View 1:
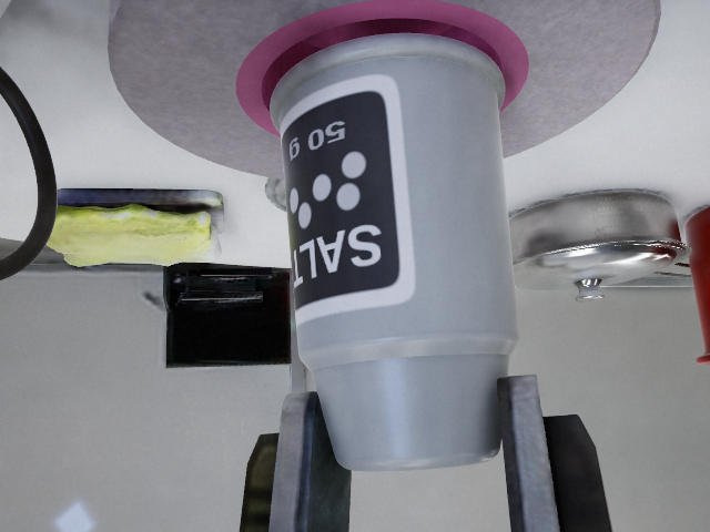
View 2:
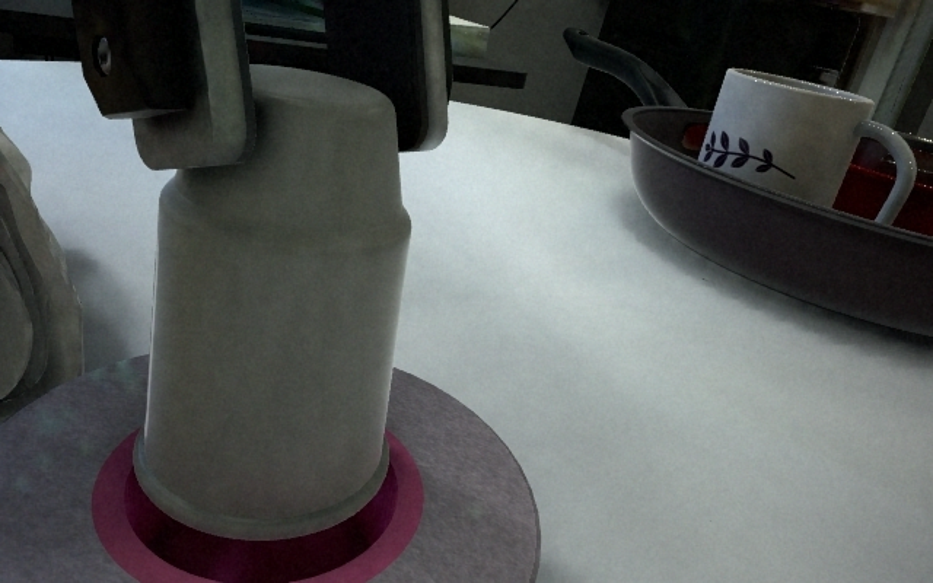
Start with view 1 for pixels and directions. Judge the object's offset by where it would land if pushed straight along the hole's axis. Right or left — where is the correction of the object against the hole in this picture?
Left
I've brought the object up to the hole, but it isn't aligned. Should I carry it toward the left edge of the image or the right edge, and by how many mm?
The left edge, 0.8 mm
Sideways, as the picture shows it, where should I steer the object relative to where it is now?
Further left
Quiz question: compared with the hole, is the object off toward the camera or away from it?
Toward it
